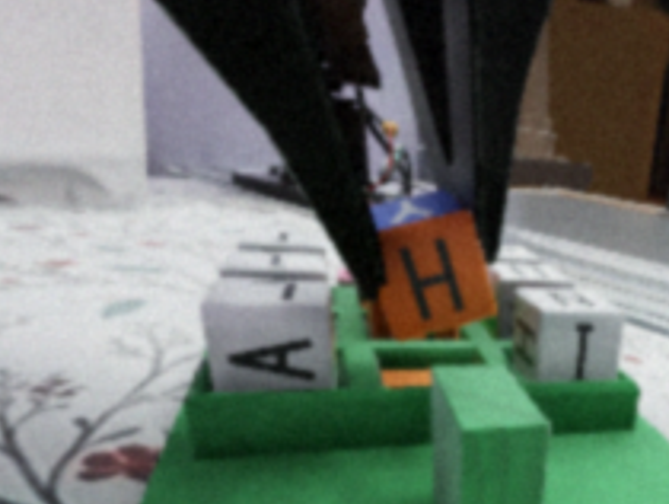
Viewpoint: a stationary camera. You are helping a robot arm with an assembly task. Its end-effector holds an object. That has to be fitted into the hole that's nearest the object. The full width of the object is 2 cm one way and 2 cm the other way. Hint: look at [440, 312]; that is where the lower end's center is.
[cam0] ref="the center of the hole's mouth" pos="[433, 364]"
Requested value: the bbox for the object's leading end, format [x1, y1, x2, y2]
[387, 283, 499, 346]

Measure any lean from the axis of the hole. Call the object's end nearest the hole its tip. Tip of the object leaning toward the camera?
No

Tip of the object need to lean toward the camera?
Yes

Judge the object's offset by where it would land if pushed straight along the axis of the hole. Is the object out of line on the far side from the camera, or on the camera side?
On the camera side, 4 mm.

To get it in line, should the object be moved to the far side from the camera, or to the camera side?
To the far side from the camera, 4 mm.

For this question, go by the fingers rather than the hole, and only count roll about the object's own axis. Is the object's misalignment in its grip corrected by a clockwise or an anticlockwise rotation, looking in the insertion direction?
Anticlockwise

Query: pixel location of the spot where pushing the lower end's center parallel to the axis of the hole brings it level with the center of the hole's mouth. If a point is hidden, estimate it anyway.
[441, 371]

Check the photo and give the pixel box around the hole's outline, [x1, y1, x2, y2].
[371, 347, 500, 386]

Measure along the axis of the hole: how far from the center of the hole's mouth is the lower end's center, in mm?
13 mm
